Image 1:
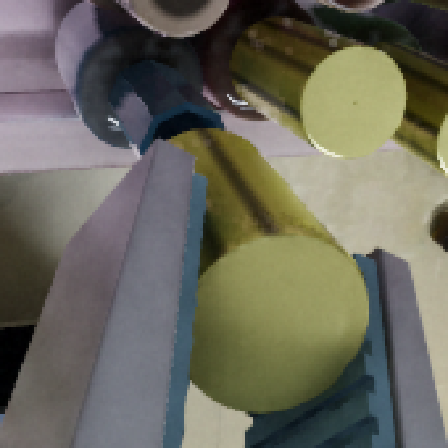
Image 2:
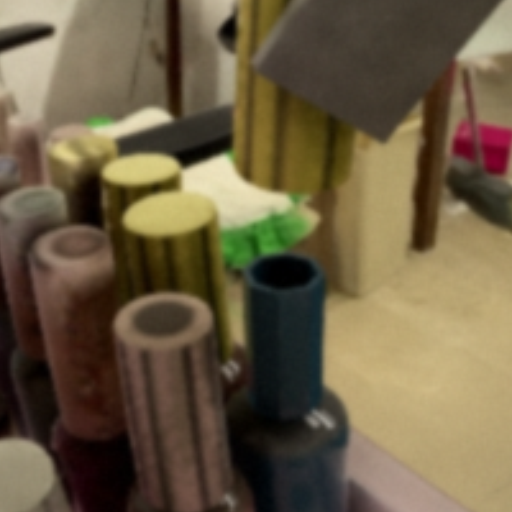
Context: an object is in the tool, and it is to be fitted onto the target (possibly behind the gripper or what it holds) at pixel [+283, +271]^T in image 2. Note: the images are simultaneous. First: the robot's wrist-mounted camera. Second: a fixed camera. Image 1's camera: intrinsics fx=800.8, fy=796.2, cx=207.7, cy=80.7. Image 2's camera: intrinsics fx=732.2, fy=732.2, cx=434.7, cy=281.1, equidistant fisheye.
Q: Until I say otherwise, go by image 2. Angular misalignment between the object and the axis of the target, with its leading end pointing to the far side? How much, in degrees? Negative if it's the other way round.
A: +4

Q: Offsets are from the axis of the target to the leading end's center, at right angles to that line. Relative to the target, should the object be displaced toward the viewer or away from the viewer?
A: Away from the viewer
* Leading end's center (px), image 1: [202, 197]
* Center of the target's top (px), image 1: [185, 147]
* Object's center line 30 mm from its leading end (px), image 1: [262, 302]
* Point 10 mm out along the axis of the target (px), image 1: [201, 169]
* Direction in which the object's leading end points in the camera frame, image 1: [-0.22, -0.24, 0.95]
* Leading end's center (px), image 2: [293, 166]
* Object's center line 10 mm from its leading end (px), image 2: [296, 113]
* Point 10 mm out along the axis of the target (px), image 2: [283, 225]
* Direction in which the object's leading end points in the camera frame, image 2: [-0.14, 0.82, 0.56]
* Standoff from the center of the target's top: 23.3 mm
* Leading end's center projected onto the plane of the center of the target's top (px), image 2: [291, 281]
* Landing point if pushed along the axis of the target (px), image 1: [165, 143]
